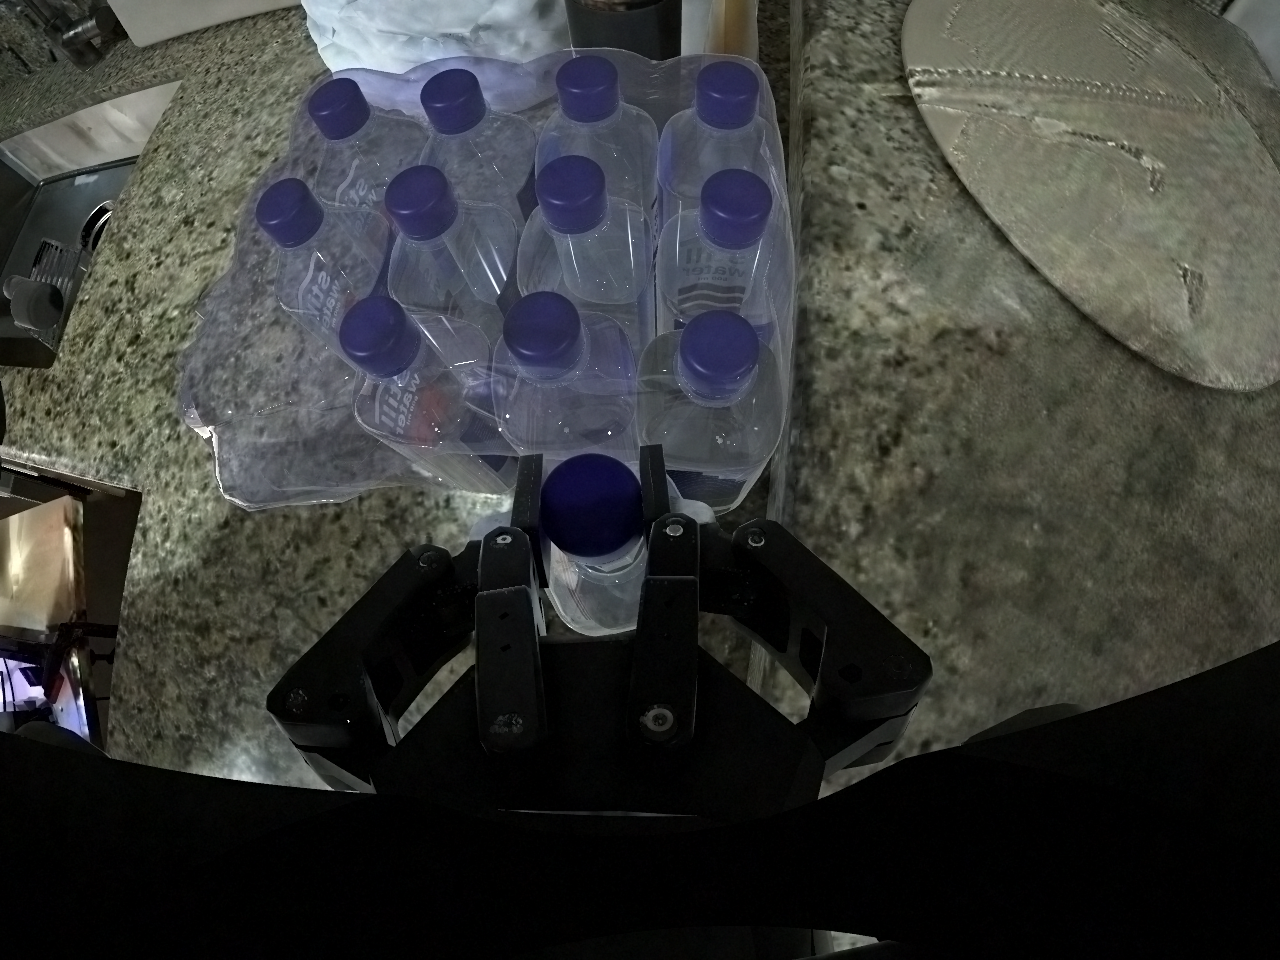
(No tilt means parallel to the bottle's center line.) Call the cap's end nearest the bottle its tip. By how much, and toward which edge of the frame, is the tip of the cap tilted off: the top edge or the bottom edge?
4° toward the bottom edge
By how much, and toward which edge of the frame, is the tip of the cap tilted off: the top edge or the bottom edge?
4° toward the bottom edge
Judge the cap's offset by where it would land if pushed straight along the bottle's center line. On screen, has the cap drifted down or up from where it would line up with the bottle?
Up
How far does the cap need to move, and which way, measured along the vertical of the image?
2.2 mm toward the bottom
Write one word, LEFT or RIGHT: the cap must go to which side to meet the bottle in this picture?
RIGHT
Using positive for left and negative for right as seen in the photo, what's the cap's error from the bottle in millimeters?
+0.9 mm
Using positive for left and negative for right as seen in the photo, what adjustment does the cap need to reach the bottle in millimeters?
-0.9 mm
